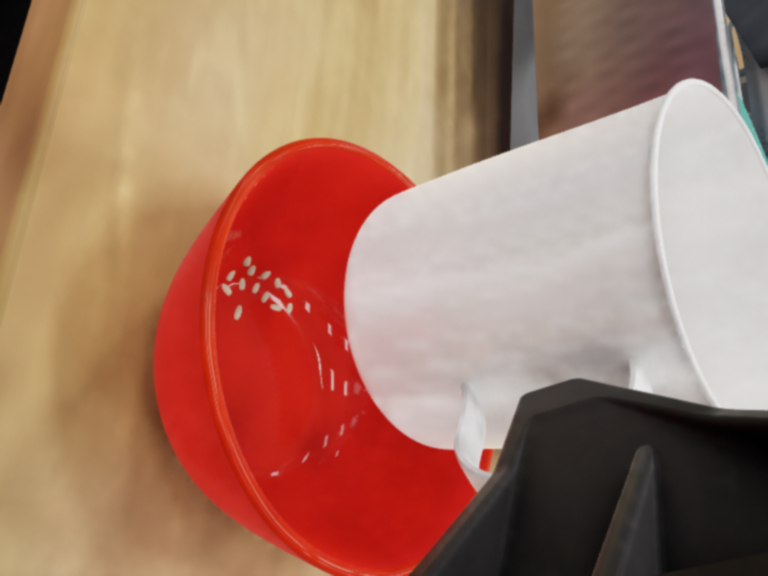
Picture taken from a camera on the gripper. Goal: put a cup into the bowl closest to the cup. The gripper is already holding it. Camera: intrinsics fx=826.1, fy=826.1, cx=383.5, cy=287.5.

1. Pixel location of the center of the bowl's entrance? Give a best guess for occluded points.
(375, 352)
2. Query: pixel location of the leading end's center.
(429, 319)
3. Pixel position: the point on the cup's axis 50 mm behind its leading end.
(601, 285)
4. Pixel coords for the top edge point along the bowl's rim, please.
(329, 151)
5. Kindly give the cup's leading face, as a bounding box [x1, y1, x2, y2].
[340, 198, 501, 445]
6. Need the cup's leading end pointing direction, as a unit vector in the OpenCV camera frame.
[-0.73, 0.18, 0.66]
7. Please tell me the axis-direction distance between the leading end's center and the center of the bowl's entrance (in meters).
0.0079 m
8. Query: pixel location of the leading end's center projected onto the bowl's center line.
(400, 346)
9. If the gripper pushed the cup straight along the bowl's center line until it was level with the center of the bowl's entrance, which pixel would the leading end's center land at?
(405, 325)
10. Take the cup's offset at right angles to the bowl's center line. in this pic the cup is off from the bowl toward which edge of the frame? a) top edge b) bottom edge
a
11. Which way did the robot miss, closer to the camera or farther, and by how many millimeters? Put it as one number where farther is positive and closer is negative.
+15.1 mm
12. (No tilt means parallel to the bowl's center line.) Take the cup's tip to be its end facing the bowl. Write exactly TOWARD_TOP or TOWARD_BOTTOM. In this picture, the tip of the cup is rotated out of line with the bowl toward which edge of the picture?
TOWARD_TOP
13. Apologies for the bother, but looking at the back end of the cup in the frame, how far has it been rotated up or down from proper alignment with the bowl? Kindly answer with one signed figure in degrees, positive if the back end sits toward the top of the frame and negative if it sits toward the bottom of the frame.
-1.8°
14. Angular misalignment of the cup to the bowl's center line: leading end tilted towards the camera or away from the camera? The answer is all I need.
away
